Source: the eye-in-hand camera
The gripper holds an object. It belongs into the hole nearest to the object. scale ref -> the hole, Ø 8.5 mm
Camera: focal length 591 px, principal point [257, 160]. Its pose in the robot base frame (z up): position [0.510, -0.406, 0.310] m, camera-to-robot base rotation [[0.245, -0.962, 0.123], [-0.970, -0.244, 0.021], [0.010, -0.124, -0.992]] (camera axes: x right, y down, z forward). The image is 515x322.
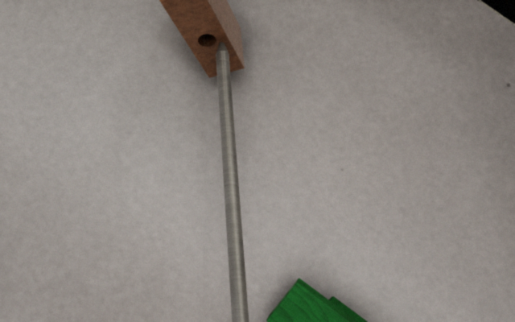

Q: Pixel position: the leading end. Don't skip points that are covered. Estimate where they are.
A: [221, 43]
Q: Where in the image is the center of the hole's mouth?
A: [207, 40]
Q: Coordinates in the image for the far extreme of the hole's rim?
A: [207, 46]
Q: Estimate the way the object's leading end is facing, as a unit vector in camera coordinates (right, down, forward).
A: [-0.08, -0.85, 0.52]
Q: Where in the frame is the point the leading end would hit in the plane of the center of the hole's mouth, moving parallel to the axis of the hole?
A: [221, 42]
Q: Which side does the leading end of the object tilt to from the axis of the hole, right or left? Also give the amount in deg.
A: 0 degrees
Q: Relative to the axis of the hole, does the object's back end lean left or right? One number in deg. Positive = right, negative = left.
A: 0
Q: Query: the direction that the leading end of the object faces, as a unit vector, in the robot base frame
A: [0.86, 0.30, -0.41]
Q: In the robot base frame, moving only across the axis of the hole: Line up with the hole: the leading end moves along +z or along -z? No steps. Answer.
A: +z
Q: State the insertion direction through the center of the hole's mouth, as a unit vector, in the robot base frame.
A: [0.87, 0.30, -0.39]
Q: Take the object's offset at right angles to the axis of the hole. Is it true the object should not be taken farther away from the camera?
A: Yes
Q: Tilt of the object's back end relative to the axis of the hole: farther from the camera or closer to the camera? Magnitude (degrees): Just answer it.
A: Closer, 1 degree
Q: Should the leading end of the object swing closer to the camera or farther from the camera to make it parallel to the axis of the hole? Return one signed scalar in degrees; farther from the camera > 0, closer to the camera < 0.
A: -1
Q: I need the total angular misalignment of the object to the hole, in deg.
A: 1 degree
